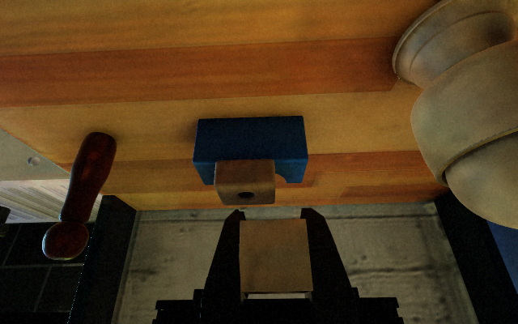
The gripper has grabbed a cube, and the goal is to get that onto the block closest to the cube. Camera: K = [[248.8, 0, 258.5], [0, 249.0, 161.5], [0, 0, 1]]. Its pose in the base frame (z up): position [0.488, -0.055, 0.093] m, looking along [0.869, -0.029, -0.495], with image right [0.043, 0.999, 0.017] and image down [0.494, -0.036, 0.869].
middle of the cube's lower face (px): (273, 227)
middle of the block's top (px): (246, 196)
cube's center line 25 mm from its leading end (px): (275, 283)
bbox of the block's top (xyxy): [212, 183, 276, 206]
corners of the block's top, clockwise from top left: (212, 185), (276, 183), (275, 204), (222, 206)
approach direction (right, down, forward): [-0.02, -0.87, 0.49]
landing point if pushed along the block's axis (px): (271, 196)
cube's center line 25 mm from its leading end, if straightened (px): (275, 283)
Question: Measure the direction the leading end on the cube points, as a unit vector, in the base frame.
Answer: [0.00, 0.01, -1.00]
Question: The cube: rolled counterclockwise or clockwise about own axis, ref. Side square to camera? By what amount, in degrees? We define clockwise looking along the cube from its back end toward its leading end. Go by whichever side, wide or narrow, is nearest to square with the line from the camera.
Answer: 0°
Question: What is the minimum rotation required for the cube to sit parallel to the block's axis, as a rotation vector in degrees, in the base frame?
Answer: [0, 0, 0]
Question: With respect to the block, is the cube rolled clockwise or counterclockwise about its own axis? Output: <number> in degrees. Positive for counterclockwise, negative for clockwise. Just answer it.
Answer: 1
